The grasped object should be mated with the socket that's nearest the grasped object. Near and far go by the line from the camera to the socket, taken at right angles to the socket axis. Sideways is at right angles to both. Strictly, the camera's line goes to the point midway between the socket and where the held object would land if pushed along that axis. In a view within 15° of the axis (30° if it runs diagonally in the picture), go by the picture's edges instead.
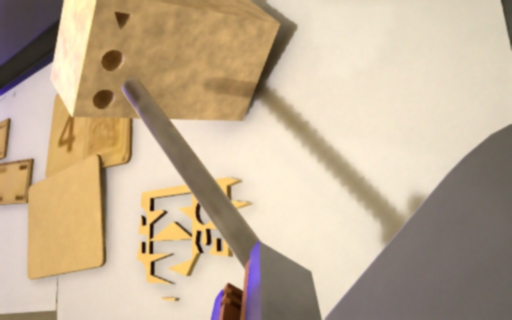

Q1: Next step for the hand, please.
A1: Shift the grasped object 5.9 mm toward the camera. Then push it straight in.
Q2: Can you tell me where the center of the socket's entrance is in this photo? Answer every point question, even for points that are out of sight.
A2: (113, 60)
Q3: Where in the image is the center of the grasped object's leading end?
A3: (131, 86)
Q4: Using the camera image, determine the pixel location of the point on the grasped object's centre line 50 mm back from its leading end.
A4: (189, 166)
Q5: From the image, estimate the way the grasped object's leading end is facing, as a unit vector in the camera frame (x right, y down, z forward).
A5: [-0.51, -0.60, 0.62]
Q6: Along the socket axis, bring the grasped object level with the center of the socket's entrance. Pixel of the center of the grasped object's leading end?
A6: (120, 71)
